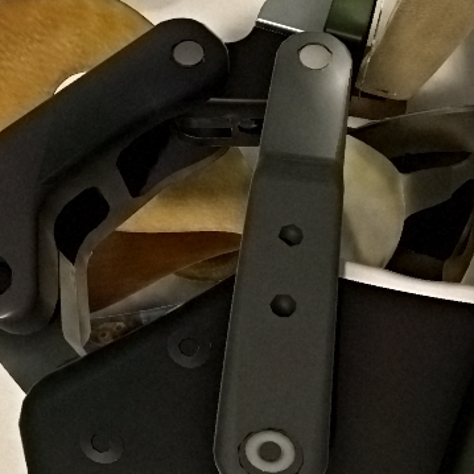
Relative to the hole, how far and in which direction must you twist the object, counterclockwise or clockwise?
Twist it 5° counterclockwise.

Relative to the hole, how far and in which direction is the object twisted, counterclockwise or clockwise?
It's twisted 5° clockwise.

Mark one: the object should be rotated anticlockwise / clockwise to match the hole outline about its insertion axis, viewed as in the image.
anticlockwise

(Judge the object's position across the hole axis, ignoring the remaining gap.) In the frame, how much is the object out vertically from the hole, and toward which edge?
6.6 mm, toward the bottom edge

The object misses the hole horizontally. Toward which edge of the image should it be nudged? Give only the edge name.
left

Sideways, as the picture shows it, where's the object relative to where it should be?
Too far right

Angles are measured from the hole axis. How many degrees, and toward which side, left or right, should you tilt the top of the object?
3 degrees, left
